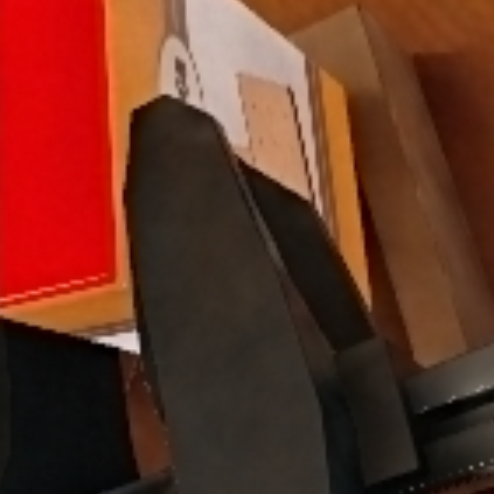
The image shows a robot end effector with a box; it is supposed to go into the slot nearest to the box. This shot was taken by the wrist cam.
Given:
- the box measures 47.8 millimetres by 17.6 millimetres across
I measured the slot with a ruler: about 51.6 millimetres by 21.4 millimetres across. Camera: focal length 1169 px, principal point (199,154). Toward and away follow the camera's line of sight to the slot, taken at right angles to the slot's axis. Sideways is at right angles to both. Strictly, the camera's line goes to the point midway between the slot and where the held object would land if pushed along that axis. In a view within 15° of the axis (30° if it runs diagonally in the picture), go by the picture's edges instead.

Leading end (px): (314,234)
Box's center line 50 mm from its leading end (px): (153,149)
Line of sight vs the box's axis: 27.3°
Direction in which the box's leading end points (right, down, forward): [0.49, 0.27, 0.83]
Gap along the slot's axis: 2.8 mm
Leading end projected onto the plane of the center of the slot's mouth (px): (321,238)
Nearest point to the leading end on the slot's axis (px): (304,227)
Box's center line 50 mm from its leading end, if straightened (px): (155,155)
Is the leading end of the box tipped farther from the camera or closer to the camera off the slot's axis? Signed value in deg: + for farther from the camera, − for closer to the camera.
-0.8
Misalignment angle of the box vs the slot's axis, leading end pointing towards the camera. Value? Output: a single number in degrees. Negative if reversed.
0.8
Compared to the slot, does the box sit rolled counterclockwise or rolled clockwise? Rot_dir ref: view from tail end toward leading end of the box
Clockwise
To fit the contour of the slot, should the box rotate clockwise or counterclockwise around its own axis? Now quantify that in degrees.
Counterclockwise, 9.1°
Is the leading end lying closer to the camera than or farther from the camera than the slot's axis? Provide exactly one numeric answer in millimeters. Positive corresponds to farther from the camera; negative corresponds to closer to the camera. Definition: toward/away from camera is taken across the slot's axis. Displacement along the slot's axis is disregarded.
-2.1
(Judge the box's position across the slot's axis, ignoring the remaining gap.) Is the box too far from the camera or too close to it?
Too close to the camera, by 2.1 mm.
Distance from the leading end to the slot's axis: 2.2 mm
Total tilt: 1.0°
